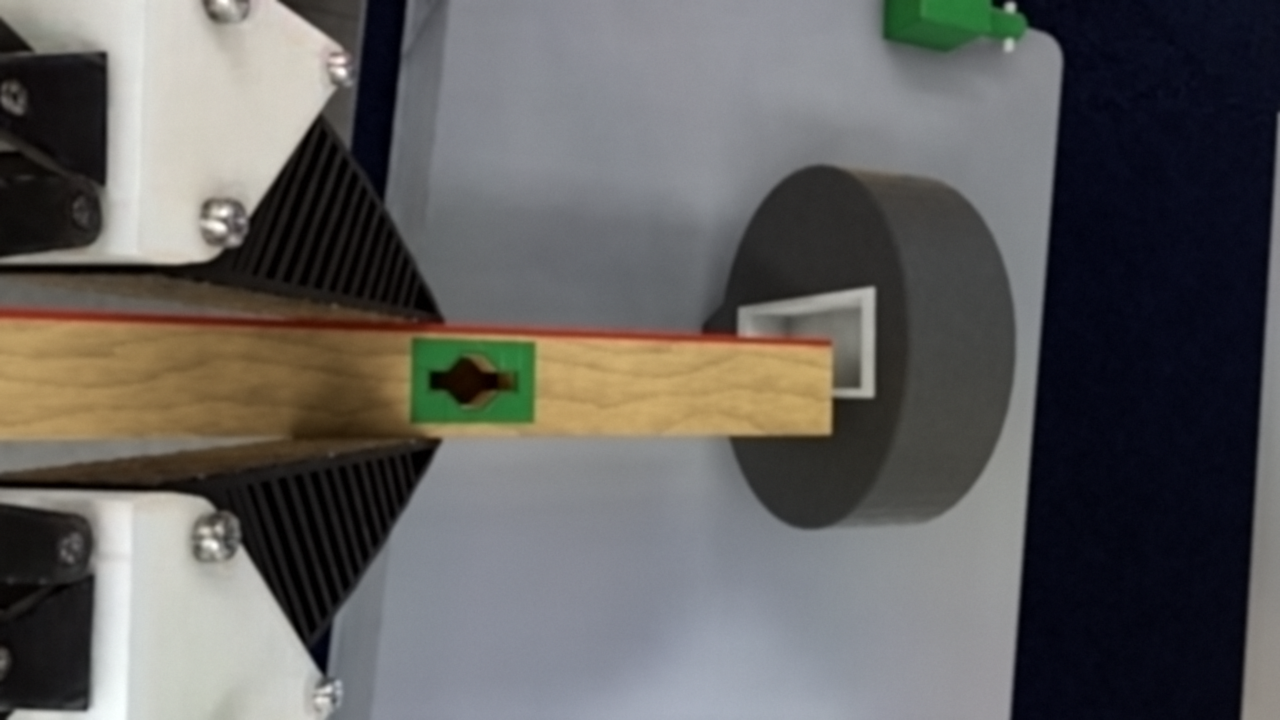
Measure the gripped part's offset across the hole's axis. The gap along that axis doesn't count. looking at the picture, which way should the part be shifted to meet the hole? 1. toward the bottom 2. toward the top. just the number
2
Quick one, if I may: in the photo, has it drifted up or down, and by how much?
Down, 12 mm
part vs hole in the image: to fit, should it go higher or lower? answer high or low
high
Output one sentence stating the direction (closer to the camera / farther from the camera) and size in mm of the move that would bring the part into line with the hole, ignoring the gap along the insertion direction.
Move it 10 mm farther from the camera.
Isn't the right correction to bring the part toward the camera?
No
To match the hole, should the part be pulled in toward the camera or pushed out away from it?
Pushed out
